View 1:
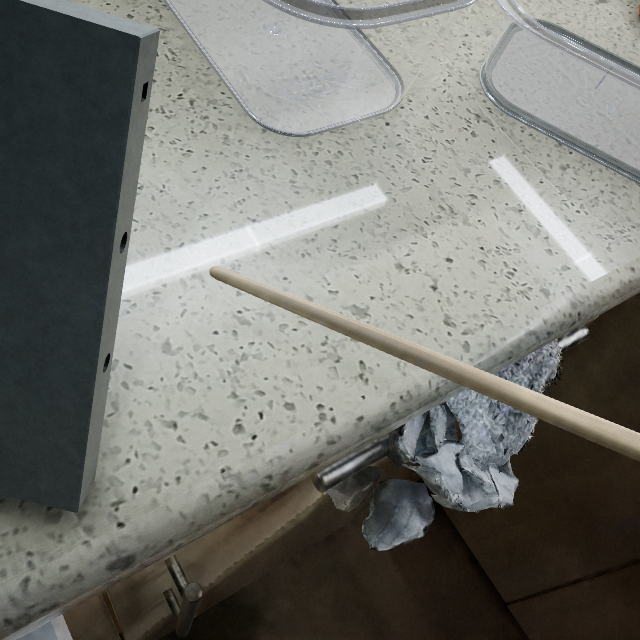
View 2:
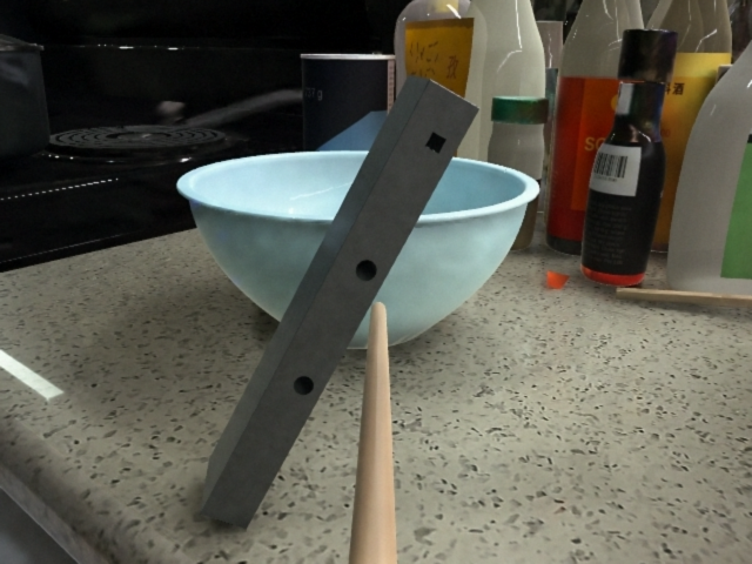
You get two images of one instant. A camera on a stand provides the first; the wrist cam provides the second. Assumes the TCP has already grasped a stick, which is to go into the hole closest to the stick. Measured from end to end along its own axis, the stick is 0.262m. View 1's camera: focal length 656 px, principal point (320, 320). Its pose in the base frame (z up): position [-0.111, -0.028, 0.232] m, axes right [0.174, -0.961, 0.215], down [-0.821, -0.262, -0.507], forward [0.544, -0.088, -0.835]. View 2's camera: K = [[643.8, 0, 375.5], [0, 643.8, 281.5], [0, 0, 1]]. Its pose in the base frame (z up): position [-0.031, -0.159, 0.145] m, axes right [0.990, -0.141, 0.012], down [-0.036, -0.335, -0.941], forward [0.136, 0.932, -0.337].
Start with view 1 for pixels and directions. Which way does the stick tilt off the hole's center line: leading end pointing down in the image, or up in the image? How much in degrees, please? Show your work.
Leading end at (210, 269)
50 mm back along its center line: (381, 340)
If it were straight, that would be at (386, 318)
The difference has a component of 22.2 px down in the image
At about 3.65 px/mm, that's 22.2 / 3.65 = 6.1 mm
Its tail end leans asin(6.1 / 50) = 7° that way, so its leading end points up in the image
So: up, 7°

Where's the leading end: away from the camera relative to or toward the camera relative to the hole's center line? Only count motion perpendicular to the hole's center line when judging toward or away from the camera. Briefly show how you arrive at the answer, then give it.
View 1: leading end at (210, 269), hole at (123, 242)
View 2: leading end at (378, 306), hole at (366, 270)
Let g be the gap along the axis, d the offset away from view 1's camera, and s the offset downward in view 1
s ≈ 0.8 mm
In view 1 it looks 23.3 mm out along the axis: 0.98 g + 0.22 d = 23.3
In view 2 it looks 9.4 mm out along the axis: 0.34 g + 0.91 d + 0.23 s = 9.4
Solving: g = 23.5 mm, d = 1.4 mm
So: away

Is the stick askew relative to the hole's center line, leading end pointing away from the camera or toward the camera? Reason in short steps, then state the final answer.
If it were straight, the stick would be seen about 85° from end-on
It's seen about 80° from end-on
Its tail end leans 85 - 80 = 5° toward the camera, so its leading end points away from the camera
So: away
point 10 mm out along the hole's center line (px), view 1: (160, 252)
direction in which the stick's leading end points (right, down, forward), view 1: [-0.92, -0.38, 0.00]
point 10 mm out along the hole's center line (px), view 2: (371, 282)
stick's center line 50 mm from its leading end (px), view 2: (376, 411)
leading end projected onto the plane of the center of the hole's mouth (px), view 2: (366, 275)
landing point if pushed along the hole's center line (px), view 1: (123, 245)
